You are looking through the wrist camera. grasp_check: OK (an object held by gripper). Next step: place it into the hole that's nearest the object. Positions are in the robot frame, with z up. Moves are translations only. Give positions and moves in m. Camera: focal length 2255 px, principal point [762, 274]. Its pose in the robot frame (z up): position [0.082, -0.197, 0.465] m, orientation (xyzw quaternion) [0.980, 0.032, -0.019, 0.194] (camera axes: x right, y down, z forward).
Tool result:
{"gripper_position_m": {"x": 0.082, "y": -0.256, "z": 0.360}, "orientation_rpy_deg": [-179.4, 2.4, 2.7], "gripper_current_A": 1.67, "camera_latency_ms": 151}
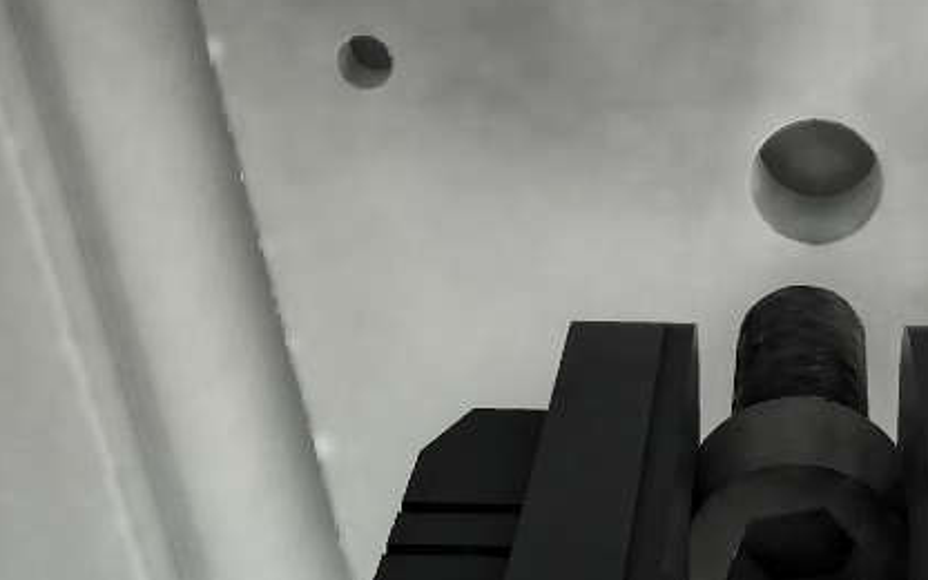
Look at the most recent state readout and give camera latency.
151 ms
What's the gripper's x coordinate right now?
0.082
